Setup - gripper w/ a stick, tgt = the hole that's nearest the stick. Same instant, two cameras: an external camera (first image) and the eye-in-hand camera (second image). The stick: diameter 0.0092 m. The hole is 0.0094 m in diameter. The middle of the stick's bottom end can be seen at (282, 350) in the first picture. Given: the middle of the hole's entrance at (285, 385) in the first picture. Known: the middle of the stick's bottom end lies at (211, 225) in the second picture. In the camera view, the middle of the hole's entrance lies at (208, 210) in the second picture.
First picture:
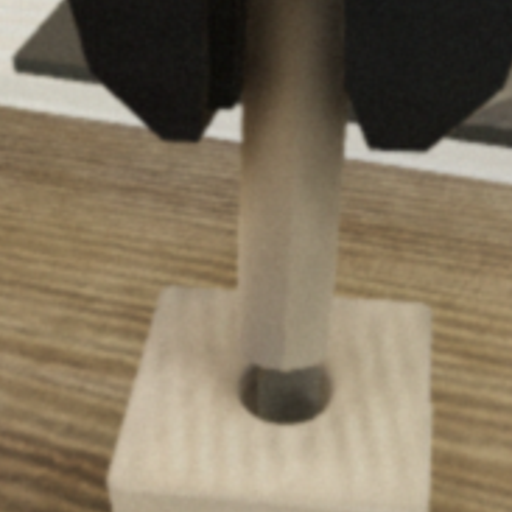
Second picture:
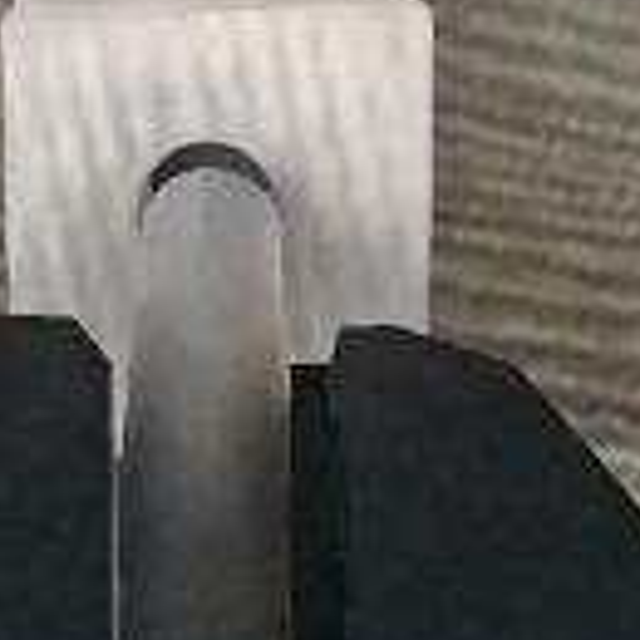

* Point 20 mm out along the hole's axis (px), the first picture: (288, 234)
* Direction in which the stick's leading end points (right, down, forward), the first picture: [0.02, 0.87, 0.50]
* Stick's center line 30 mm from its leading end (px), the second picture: (203, 519)
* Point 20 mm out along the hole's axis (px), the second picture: (200, 284)
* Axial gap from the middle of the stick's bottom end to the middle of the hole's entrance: 5.4 mm
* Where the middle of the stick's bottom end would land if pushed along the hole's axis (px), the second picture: (212, 207)
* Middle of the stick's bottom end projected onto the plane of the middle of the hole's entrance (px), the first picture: (281, 387)
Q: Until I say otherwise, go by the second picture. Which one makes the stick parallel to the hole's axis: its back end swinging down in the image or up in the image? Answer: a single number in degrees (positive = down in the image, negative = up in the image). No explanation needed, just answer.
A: -18
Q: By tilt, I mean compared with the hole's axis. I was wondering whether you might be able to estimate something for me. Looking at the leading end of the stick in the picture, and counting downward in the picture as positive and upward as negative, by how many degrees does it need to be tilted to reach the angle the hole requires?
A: +18°
